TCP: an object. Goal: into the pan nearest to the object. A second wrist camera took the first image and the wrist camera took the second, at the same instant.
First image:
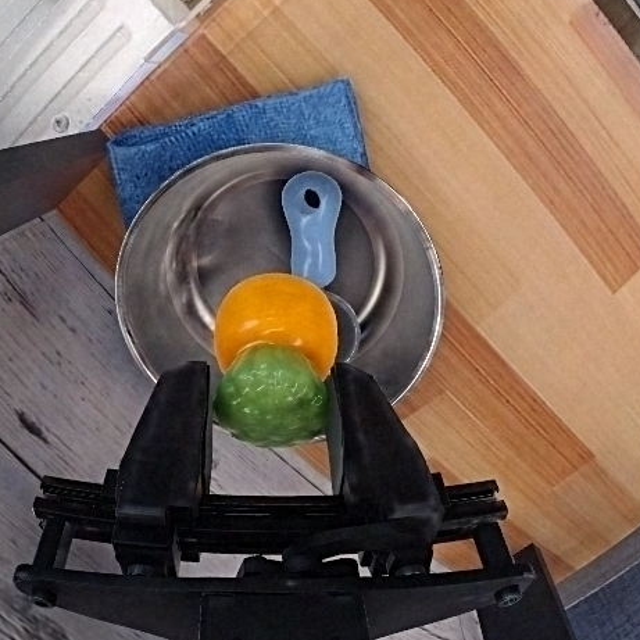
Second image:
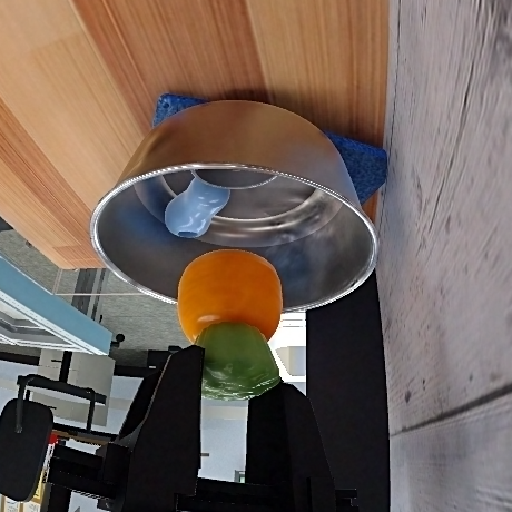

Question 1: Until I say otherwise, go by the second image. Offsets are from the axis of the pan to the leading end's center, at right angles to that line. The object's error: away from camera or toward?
Away from the camera.
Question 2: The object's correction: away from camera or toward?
Toward the camera.
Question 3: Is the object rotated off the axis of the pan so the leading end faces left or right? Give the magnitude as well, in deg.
Left, 2.9 degrees
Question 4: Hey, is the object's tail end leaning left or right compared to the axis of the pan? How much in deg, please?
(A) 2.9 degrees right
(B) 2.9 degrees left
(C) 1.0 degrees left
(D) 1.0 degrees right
A
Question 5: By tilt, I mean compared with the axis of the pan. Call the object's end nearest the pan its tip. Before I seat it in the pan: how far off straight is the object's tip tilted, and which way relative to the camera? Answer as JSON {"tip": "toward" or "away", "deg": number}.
{"tip": "away", "deg": 14.0}
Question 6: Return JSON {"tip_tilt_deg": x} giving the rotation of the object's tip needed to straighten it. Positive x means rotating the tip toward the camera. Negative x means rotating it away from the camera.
{"tip_tilt_deg": 14.0}
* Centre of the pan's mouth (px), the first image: [278, 310]
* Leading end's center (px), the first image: [276, 314]
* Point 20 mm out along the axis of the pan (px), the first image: [273, 335]
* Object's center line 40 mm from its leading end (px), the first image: [274, 401]
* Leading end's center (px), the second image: [229, 277]
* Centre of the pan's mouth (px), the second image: [231, 263]
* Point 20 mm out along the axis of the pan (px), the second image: [228, 310]
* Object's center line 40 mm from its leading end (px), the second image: [229, 370]
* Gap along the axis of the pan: 6 mm
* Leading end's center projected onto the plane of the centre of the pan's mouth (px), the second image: [230, 264]
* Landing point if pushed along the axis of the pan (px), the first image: [277, 307]
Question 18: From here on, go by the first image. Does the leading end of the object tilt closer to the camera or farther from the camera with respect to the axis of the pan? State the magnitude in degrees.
Closer, 13.0 degrees
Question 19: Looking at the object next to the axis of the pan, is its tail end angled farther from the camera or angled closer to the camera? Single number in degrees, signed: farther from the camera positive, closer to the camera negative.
13.0
